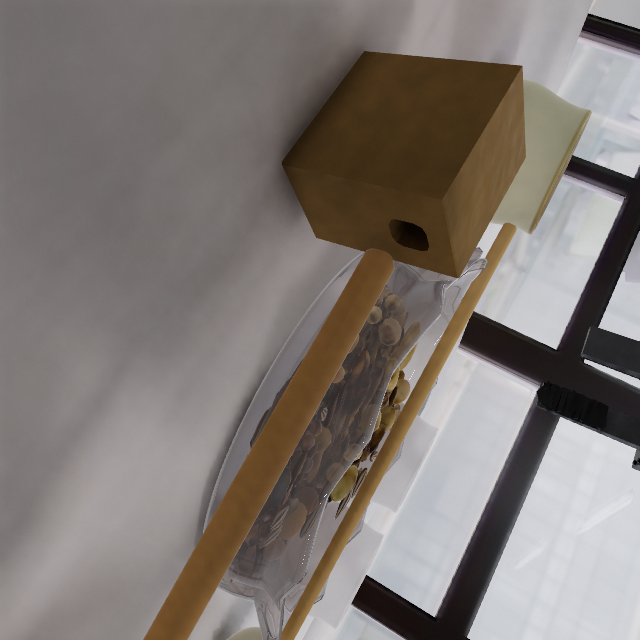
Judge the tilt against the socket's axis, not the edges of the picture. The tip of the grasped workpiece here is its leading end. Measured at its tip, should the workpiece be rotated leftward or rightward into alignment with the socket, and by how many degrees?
Rightward, 2°
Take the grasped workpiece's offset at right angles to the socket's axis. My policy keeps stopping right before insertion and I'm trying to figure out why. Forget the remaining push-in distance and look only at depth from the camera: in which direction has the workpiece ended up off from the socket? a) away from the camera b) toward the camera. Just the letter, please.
b
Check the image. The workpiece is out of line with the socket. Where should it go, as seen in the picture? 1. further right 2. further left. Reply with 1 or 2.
1
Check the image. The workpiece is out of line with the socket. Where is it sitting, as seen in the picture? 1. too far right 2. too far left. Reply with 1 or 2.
2
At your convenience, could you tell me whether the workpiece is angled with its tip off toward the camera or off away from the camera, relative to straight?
Toward
